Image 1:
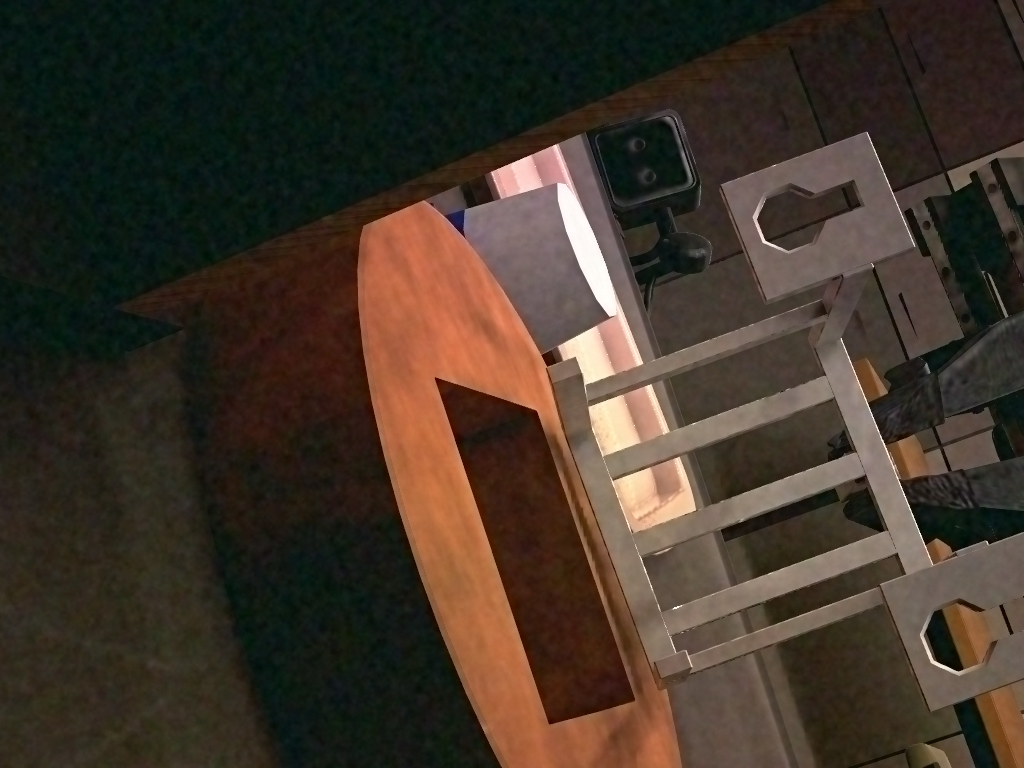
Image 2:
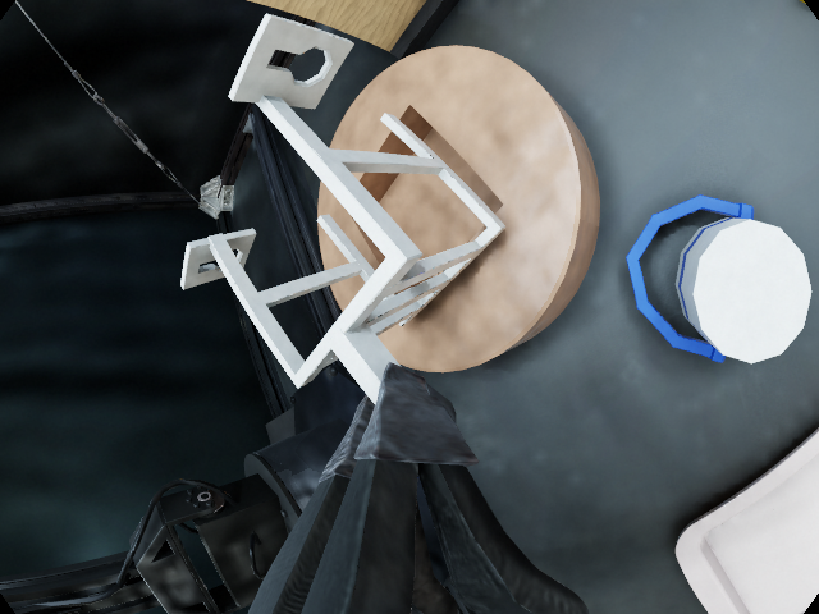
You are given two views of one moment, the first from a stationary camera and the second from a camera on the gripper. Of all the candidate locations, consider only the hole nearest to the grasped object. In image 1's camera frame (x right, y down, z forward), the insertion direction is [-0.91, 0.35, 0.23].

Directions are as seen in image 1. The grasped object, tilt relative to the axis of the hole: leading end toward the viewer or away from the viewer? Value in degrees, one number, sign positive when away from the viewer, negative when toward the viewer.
-13
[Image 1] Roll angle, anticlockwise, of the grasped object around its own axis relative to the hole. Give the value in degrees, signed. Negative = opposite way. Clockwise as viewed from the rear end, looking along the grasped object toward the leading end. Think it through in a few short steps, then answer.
Across its leading end, its midline runs from (553, 399) to (659, 686)
Matched to the hole, that would run from (553, 398) to (659, 686)
So it's rolled about 1° clockwise
So: -1
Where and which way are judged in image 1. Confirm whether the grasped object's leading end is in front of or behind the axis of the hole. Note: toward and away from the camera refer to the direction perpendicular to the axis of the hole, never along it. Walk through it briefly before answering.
Image 1: leading end at (605, 540), hole at (542, 550)
Image 2: leading end at (401, 220), hole at (407, 203)
Let g be the gap along the axis, d the offset away from image 1's camera, and s the offset downward in image 1
s ≈ 2.6 mm
In image 1 it looks 14.0 mm out along the axis: 0.97 g + 0.25 d = 14.0
In image 2 it looks 1.8 mm out along the axis: 0.69 g - 0.62 d + 0.38 s = 1.8
Solving: g = 11.5 mm, d = 11.5 mm
So: behind
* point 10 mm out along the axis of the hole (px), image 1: (584, 535)
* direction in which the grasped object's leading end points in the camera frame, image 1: [-0.94, 0.34, 0.00]
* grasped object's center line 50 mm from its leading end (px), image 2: (320, 236)
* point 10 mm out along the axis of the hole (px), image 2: (393, 201)
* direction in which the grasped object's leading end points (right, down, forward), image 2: [0.54, -0.30, 0.79]
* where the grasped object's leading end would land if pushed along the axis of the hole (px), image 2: (418, 221)
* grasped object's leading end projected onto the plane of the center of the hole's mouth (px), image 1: (558, 557)
